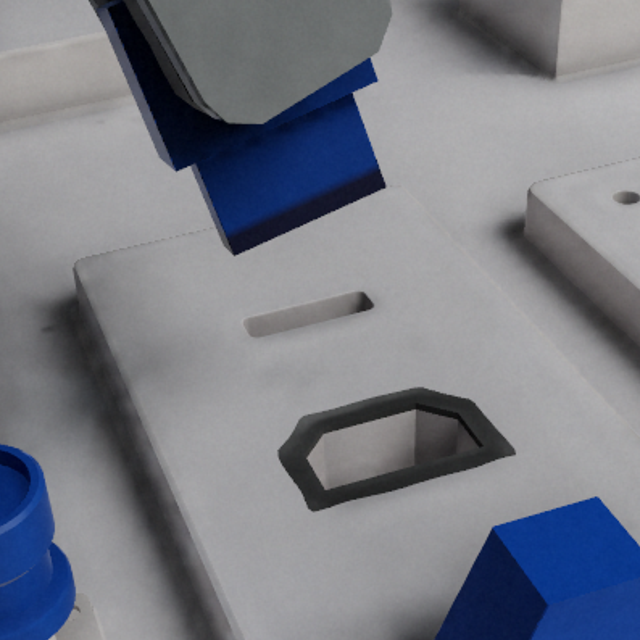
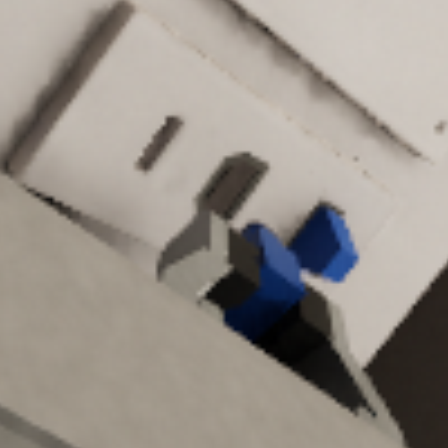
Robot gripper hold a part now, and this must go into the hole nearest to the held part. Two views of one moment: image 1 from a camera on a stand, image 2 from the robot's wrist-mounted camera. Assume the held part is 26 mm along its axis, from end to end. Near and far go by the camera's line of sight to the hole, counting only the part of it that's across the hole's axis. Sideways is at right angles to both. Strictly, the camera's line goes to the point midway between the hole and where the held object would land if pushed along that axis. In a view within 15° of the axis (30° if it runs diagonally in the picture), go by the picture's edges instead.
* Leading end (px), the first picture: (301, 215)
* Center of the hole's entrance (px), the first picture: (388, 440)
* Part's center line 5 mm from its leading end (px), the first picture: (283, 169)
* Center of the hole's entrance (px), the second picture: (228, 189)
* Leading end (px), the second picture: (243, 247)
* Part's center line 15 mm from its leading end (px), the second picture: (248, 281)
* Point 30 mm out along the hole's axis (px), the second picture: (283, 244)
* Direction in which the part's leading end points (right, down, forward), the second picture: [-0.09, -0.45, 0.89]
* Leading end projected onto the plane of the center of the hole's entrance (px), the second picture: (197, 197)
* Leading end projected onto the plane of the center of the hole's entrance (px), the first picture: (311, 418)
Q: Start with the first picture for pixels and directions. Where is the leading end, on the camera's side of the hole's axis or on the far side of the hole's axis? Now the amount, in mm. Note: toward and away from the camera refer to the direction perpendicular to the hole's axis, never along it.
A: 4 mm to the far side
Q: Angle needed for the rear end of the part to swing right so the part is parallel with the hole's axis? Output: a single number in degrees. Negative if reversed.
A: 18.6
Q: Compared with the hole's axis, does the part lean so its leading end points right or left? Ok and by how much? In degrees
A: 18.6° right
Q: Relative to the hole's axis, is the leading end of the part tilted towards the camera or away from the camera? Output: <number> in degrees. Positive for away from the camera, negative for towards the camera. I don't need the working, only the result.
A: -14.8
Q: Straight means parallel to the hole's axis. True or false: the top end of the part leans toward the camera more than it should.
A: False
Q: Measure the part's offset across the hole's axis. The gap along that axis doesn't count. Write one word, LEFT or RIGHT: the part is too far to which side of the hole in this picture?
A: LEFT
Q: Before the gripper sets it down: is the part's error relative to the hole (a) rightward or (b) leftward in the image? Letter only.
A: b
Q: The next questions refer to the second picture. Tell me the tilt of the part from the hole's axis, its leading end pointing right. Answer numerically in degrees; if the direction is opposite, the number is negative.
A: 16.3
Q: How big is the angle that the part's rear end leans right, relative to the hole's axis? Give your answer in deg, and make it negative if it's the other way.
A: -16.3
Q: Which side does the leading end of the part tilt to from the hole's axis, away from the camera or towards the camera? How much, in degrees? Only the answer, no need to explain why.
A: 17.3° away
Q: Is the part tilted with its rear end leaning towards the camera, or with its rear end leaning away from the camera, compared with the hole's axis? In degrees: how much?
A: 17.3° towards
